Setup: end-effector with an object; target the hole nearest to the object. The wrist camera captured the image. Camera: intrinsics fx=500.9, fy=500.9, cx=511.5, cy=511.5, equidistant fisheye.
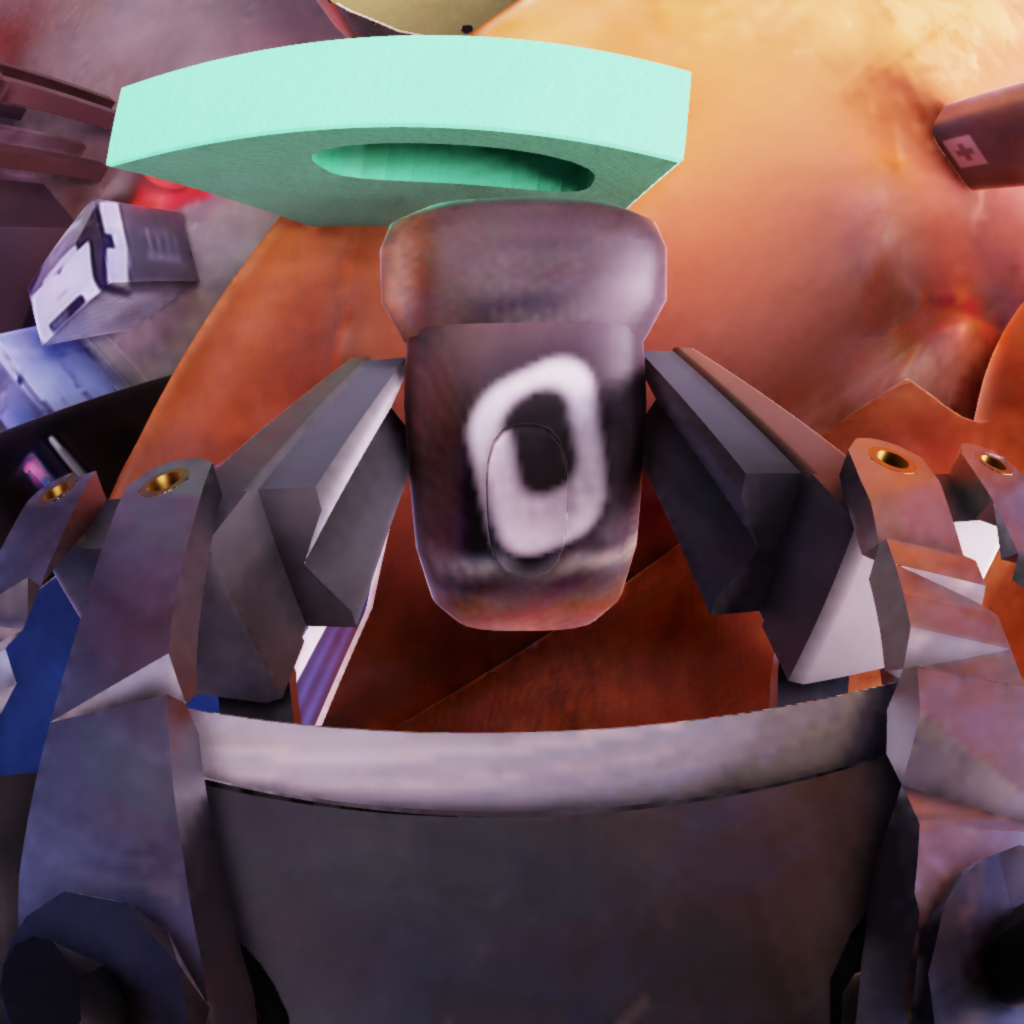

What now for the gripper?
Swing the object's tail end 8 degrees left, pivoting on its leading end. Shift the object 15.1 mm left and 6.7 mm to the far side. Then push it straight in.

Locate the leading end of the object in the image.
(522, 208)

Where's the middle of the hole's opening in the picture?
(451, 166)

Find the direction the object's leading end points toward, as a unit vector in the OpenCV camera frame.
[-0.02, -0.93, -0.37]

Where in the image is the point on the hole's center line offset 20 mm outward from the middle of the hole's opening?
(439, 256)

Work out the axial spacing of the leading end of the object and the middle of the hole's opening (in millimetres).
9.0

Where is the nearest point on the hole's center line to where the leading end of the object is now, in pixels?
(446, 206)

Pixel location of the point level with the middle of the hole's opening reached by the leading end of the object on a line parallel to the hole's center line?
(528, 166)

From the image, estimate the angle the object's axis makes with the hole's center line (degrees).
8
